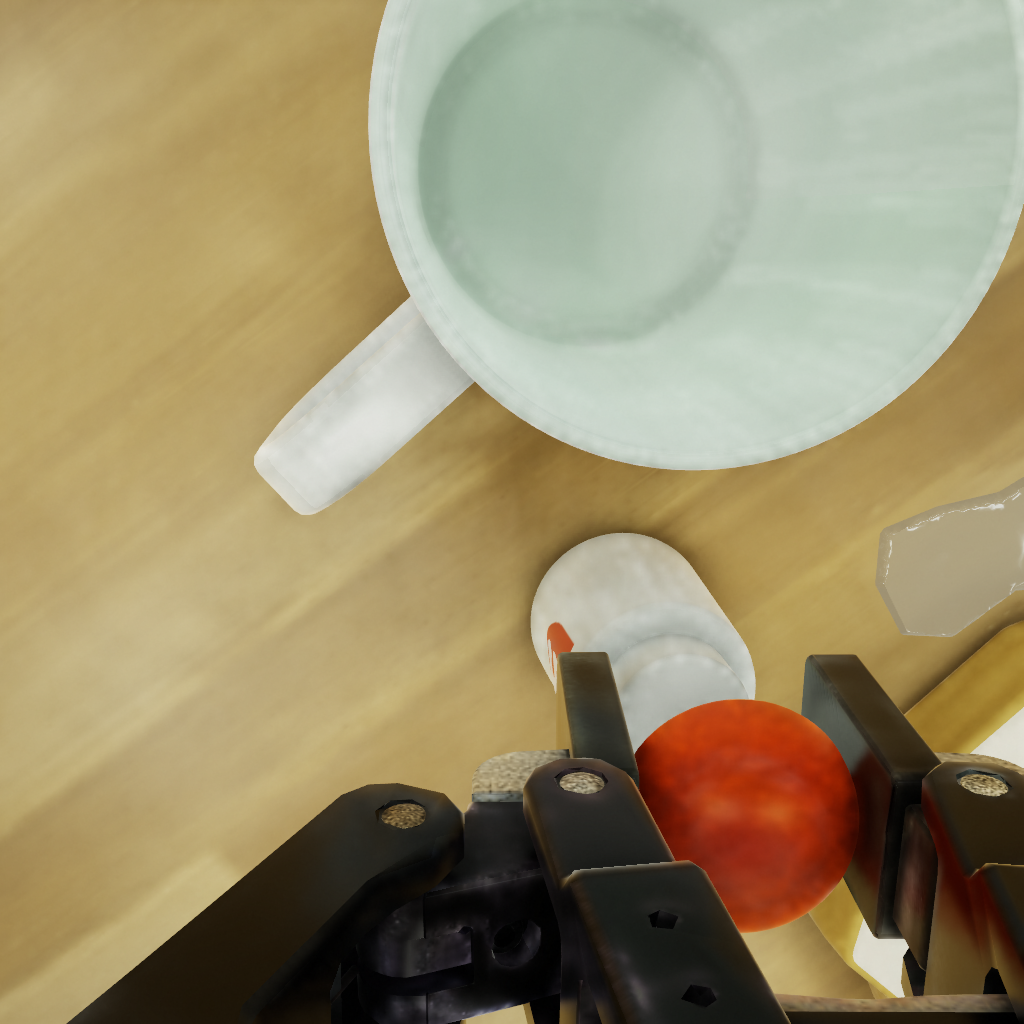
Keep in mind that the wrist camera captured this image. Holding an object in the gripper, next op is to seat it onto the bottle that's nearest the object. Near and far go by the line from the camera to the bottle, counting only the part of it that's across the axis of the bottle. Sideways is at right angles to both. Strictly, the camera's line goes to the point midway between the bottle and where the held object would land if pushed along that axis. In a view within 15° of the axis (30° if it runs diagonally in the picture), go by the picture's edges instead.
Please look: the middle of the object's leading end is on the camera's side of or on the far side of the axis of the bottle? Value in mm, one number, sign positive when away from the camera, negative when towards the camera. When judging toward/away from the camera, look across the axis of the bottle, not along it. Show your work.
Leading end at x=732, y=803, bottle at x=682, y=723
Gap along the axis ≈ 29.0 mm
Pushed straight on, it lands at x=676, y=711
Its miss has a component of 13.1 px towards the camera
Scale that way ≈ 5.99 px/mm
Offset = 13.1 / 5.99 = 2.2 mm
So: -2.2
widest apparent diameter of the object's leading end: 235 px
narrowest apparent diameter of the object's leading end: 205 px
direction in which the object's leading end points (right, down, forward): [-0.02, -0.28, 0.96]
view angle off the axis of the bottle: 28 degrees
